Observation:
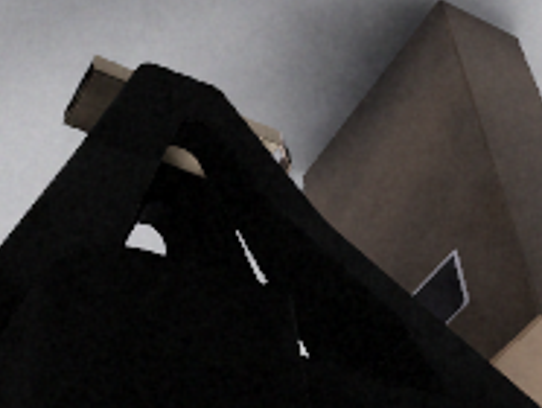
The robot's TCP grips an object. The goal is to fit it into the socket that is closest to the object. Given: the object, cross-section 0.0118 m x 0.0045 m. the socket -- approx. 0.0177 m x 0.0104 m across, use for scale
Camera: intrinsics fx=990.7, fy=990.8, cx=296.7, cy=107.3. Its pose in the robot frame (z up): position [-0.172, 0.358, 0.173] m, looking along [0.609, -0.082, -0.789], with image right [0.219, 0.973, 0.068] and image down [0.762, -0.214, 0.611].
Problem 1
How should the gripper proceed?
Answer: Turn the object 5.6° clockwise, as seen from its back end. Shift the object 13.2 mm toward the bottom of the picture and 14.8 mm nearer to the camera. Then guide it straight in.

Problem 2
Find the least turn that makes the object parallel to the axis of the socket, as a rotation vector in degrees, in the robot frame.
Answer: [0, 0, 1]

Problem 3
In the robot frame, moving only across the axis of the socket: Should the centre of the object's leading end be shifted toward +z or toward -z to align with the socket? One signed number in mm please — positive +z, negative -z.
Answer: 19.8

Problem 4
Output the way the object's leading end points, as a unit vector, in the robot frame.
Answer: [0.69, 0.72, -0.01]
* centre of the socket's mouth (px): (427, 309)
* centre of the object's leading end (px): (283, 171)
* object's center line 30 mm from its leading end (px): (122, 106)
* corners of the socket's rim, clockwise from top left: (453, 253), (465, 302), (402, 365), (393, 316)
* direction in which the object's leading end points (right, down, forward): [0.85, 0.37, 0.37]
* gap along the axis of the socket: 26.7 mm
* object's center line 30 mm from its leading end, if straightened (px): (121, 107)
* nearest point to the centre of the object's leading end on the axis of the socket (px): (288, 260)
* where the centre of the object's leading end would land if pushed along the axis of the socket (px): (411, 221)
